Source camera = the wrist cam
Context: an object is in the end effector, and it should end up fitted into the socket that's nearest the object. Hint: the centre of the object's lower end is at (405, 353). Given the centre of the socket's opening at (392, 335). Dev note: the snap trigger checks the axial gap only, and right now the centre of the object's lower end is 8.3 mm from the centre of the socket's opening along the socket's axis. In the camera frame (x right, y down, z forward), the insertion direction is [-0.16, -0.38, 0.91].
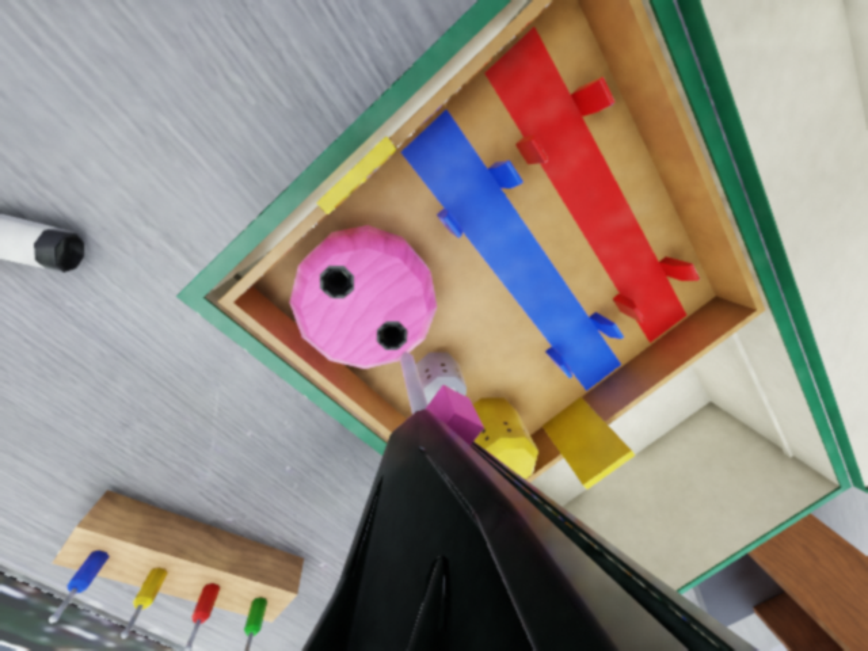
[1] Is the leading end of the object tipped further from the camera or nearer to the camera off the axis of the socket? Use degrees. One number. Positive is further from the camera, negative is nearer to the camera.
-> 1
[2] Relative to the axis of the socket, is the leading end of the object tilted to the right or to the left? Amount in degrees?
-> 2° left
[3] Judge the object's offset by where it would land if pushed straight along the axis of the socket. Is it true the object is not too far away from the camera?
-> No
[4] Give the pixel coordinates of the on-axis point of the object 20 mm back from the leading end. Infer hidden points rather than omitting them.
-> (414, 387)
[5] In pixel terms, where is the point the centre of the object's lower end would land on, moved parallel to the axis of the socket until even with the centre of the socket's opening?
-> (403, 342)
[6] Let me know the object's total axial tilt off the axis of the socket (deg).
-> 2
